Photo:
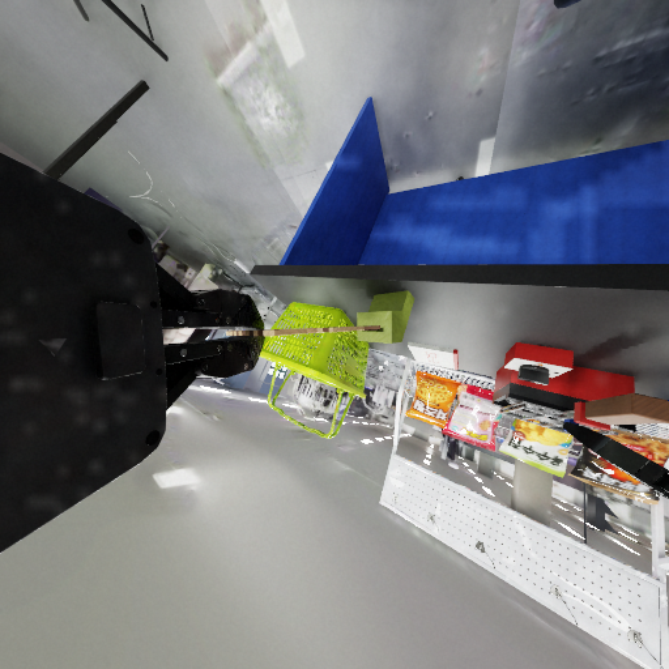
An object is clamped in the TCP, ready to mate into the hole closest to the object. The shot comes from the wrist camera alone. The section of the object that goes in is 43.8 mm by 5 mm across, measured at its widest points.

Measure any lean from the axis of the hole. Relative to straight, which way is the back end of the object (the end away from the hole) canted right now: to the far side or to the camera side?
Camera side
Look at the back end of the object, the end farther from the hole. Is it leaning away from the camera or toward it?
Toward it
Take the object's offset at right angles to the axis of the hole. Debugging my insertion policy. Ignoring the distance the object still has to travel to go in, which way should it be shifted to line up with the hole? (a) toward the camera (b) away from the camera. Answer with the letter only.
a
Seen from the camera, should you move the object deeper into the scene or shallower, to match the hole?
Shallower
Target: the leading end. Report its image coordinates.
(363, 327)
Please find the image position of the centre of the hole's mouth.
(372, 329)
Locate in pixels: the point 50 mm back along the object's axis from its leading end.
(342, 328)
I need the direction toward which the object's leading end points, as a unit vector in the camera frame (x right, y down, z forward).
[0.73, -0.05, 0.68]
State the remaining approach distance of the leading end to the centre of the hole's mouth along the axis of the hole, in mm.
Can't tell exactly from this far: about 0 to 19 mm. A closer look would settle it.
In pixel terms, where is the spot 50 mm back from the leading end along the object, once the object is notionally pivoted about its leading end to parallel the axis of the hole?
(341, 328)
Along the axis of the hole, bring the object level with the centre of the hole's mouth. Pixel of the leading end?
(367, 327)
